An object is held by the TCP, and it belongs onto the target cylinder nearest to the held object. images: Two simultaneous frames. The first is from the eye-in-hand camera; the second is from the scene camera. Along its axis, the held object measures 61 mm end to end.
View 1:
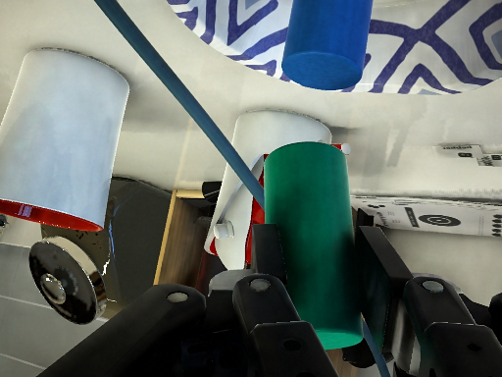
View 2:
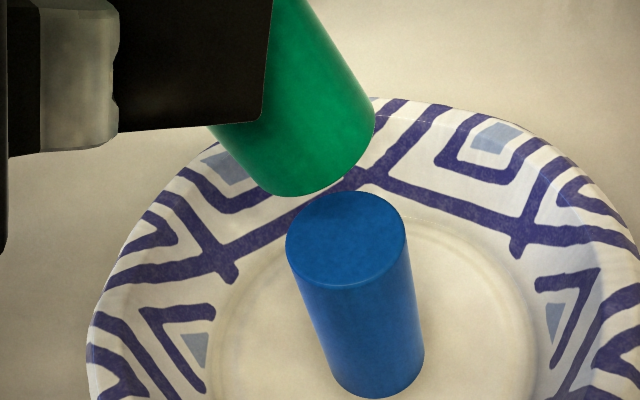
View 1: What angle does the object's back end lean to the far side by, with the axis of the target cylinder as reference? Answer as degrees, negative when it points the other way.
-13
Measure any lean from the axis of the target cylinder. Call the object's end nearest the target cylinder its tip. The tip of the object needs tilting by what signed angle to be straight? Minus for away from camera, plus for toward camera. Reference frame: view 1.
+13°
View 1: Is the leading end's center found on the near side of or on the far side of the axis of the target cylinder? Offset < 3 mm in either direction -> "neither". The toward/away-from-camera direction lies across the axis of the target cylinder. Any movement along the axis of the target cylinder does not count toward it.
neither
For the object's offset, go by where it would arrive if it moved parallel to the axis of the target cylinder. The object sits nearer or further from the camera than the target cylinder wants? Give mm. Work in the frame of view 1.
Nearer, 2 mm.
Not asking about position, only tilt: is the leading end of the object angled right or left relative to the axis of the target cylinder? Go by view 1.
Left
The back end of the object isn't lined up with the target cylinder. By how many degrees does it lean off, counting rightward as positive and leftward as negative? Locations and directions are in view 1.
+11°
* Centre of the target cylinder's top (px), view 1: [320, 73]
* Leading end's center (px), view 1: [304, 161]
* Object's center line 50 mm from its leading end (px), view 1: [313, 306]
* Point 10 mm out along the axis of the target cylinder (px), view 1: [316, 99]
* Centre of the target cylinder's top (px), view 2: [343, 235]
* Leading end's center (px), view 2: [313, 141]
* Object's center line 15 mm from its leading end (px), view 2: [276, 92]
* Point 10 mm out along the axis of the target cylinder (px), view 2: [336, 208]
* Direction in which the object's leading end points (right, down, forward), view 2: [0.46, 0.55, 0.69]
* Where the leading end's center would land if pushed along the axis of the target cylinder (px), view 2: [339, 240]
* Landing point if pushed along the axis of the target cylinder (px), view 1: [320, 71]
